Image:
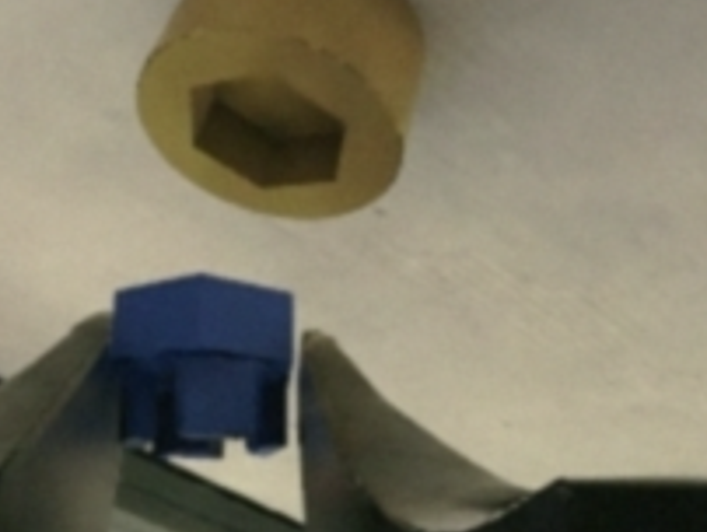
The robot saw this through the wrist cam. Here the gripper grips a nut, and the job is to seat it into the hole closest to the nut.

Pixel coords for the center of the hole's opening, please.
x=265, y=135
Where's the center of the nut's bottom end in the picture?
x=205, y=307
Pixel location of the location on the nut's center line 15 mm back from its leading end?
x=203, y=393
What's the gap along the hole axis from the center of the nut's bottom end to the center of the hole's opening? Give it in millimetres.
37.9 mm
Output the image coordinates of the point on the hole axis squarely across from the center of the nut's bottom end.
x=204, y=300
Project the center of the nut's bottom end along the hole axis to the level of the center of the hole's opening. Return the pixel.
x=265, y=143
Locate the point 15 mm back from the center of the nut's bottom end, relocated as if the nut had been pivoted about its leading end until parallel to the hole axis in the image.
x=177, y=385
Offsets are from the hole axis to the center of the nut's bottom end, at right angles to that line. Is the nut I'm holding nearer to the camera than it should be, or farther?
It's farther than it should be.
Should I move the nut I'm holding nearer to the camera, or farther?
I should move it nearer.
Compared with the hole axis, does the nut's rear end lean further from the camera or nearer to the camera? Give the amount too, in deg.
7° further
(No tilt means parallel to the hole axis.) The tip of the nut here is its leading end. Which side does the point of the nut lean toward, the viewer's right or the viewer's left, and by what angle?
The viewer's left, 17°
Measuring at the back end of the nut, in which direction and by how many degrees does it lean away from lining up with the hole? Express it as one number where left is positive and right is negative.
-17°
